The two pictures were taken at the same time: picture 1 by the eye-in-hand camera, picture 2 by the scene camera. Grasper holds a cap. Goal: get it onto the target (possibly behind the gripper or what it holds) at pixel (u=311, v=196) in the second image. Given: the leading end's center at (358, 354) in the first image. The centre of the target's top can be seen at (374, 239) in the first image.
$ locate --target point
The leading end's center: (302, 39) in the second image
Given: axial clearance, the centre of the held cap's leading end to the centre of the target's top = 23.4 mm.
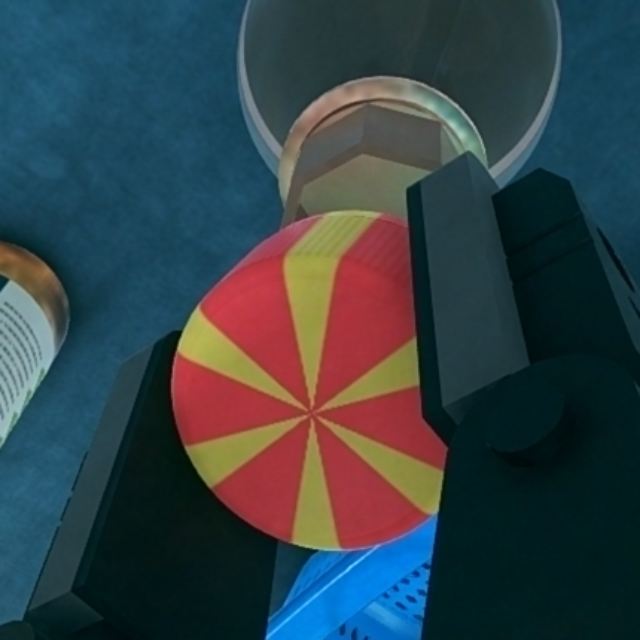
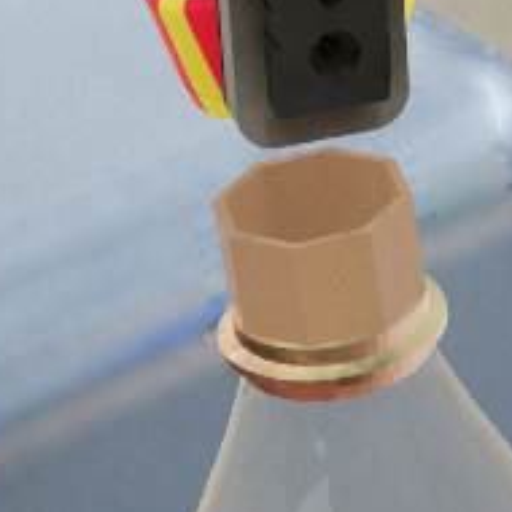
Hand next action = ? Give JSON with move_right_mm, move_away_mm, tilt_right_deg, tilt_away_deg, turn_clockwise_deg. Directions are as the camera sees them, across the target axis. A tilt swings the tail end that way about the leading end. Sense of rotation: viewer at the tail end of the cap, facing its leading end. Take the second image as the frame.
{"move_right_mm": -2.0, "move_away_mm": 1.4, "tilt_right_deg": 18, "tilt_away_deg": 3, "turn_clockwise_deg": 0}
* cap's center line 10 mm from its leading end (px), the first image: (334, 384)
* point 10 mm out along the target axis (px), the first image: (370, 276)
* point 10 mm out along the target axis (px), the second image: (300, 129)
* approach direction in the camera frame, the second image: [0.15, 0.85, 0.50]
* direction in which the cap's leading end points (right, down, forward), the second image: [0.44, 0.73, 0.52]
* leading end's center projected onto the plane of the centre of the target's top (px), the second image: (327, 199)
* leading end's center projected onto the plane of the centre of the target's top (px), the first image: (370, 255)
